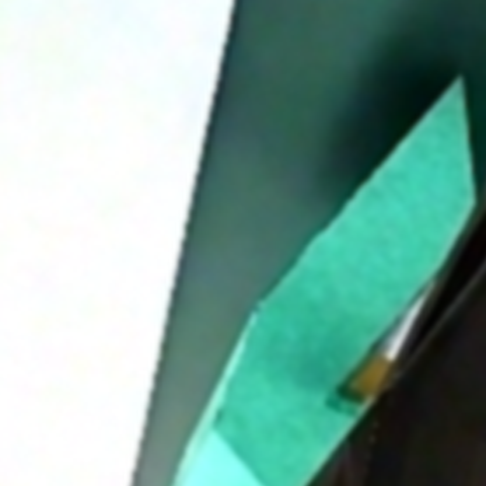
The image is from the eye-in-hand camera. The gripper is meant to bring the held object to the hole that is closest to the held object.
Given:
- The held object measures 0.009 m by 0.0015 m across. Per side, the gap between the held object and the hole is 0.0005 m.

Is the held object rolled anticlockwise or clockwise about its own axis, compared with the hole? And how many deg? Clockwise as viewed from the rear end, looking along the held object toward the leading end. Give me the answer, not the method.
anticlockwise, 2 deg
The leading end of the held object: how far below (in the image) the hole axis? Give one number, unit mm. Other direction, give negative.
0
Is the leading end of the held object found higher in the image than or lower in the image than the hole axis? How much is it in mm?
0 mm
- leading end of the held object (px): (365, 403)
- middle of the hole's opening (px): (360, 411)
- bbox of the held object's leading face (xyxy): [334, 386, 396, 419]
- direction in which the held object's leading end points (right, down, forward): [-0.39, 0.56, 0.73]
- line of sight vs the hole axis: 29 deg
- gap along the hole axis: 2 mm
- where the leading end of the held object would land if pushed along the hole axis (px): (360, 409)
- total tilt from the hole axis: 6 deg
